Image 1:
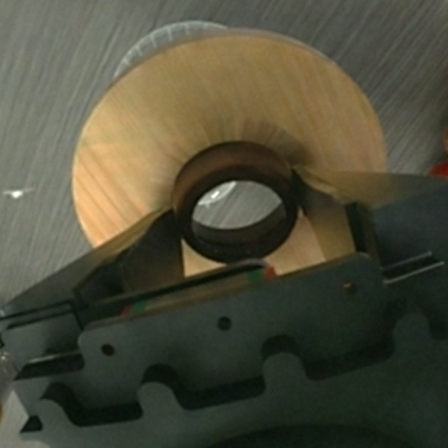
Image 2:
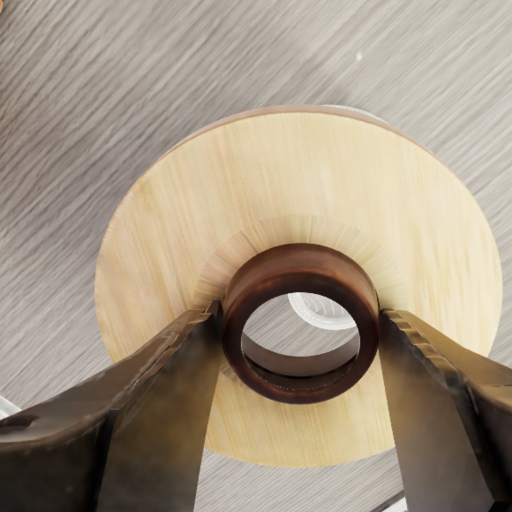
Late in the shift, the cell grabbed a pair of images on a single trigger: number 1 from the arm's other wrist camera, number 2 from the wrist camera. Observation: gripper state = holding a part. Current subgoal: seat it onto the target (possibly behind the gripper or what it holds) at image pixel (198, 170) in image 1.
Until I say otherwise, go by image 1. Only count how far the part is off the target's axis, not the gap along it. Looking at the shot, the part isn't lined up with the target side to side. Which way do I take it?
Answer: Left
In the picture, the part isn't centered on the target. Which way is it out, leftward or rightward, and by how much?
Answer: Rightward, 12 mm
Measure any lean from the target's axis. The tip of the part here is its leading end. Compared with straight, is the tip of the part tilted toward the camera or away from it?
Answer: The tip is tilted 1.6° toward the camera.
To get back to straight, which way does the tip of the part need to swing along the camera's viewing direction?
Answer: Away from the camera
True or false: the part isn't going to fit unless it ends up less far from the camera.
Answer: True
